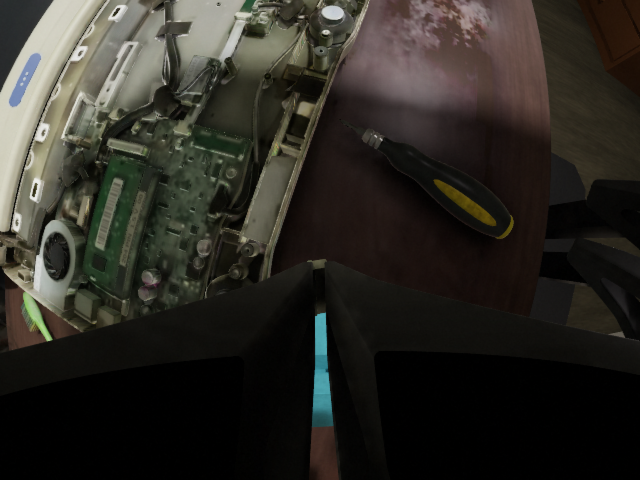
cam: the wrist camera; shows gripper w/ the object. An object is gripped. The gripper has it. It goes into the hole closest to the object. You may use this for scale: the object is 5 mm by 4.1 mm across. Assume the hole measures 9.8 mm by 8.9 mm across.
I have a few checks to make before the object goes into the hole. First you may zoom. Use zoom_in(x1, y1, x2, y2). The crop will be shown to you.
zoom_in(220, 240, 380, 400)
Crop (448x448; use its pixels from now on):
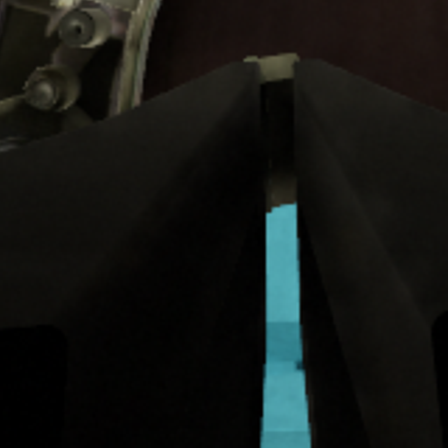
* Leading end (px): (280, 196)
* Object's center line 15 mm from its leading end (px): (276, 89)
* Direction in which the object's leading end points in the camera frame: [0.02, 0.83, 0.56]
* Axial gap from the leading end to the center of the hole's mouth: 31.1 mm
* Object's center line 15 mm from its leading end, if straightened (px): (273, 85)
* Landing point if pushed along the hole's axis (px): (290, 356)
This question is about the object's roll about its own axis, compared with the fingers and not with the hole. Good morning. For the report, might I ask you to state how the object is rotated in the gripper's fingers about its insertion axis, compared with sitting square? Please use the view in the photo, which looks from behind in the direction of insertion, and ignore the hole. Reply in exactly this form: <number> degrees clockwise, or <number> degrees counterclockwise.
12 degrees counterclockwise
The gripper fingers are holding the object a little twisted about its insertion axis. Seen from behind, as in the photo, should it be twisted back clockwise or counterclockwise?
Clockwise
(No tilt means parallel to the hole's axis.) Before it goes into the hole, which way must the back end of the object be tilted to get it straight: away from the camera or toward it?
The back end must be tilted 2° away from the camera.
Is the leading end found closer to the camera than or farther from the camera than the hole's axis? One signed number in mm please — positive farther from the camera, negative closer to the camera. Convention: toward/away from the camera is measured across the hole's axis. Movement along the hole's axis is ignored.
-1.5
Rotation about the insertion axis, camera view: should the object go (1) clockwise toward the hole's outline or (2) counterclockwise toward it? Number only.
1
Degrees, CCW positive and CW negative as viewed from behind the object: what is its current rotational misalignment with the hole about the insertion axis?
11°
